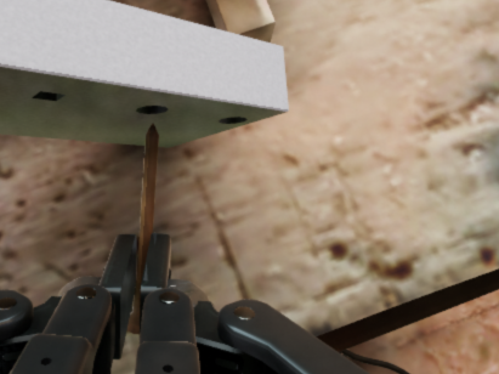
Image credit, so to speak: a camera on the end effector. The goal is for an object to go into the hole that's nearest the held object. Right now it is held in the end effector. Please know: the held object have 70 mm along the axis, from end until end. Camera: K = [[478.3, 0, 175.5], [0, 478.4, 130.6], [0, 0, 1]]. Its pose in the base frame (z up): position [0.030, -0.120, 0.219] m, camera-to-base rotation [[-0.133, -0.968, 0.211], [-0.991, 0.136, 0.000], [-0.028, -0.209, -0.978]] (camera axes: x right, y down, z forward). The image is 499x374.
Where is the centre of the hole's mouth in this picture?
(152, 109)
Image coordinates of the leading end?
(153, 122)
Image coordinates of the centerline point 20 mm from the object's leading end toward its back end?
(149, 181)
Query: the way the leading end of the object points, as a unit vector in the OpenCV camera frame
[0.07, -1.00, -0.06]
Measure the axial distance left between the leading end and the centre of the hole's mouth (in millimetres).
3
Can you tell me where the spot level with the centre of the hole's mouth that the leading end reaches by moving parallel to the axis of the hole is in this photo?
(152, 114)
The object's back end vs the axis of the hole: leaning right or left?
Left
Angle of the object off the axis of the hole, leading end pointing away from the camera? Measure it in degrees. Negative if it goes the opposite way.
-16
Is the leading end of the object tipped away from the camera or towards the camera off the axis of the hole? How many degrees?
16° towards
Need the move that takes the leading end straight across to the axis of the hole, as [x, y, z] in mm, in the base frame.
[0.0, -0.2, 5.8]
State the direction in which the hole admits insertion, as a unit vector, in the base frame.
[1.00, -0.09, 0.00]
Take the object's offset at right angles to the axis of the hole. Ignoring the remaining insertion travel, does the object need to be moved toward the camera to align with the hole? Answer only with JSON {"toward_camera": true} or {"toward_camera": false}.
{"toward_camera": true}
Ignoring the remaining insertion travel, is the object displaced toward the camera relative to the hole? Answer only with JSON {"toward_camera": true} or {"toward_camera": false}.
{"toward_camera": false}
